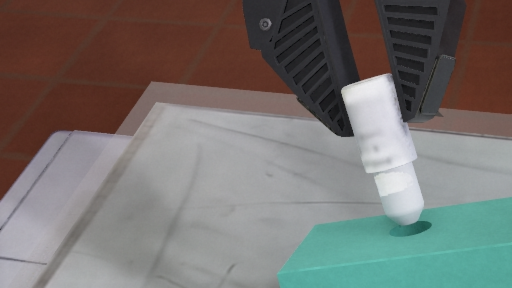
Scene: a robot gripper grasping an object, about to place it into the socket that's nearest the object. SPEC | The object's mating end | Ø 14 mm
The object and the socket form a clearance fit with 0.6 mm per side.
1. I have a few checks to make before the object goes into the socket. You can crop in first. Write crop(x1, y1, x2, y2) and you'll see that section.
crop(290, 88, 490, 288)
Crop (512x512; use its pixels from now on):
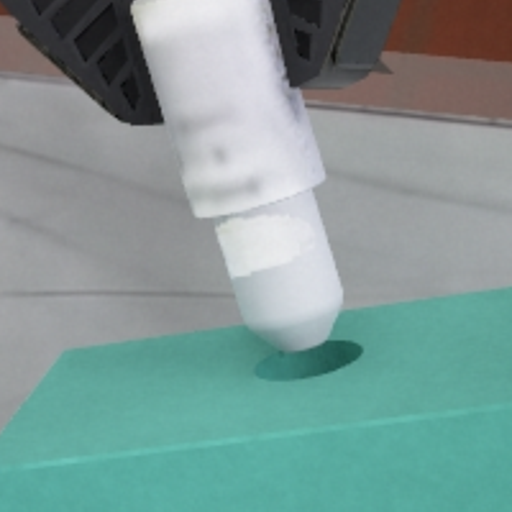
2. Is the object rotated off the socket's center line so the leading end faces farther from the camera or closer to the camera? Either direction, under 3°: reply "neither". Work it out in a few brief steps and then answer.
Leading end at (305, 346)
30 mm back along its center line: (241, 136)
If it were straight, that would be at (257, 136)
The difference has a component of 5.7 px farther from the camera
At about 1.67 px/mm, that's 5.7 / 1.67 = 3.4 mm
Its back end leans asin(3.4 / 30) = 7° that way, so its leading end points closer to the camera
Answer: Closer
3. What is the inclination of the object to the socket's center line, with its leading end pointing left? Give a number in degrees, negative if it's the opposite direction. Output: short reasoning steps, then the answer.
Leading end at (305, 346)
30 mm back along its center line: (241, 136)
If it were straight, that would be at (257, 136)
The difference has a component of 15.2 px left
At about 7.49 px/mm, that's 15.2 / 7.49 = 2.0 mm
Its back end leans asin(2.0 / 30) = 4° that way, so its leading end points right
Answer: -4
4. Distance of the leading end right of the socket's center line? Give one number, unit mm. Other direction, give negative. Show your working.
Leading end at (305, 346), socket at (308, 360)
Gap along the axis ≈ 1.9 mm
Pushed straight in, it lands at (308, 359)
Its miss has a component of 0.5 px right
Scale that way ≈ 7.41 px/mm
Offset = 0.5 / 7.41 = 0.1 mm
Answer: 0.1
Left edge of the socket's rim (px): (253, 372)
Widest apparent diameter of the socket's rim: 112 px
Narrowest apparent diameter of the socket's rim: 34 px
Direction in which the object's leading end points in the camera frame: [0.30, 0.95, 0.08]
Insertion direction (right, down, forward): [0.24, 0.95, 0.20]
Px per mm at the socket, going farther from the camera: 2.3
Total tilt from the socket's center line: 8°
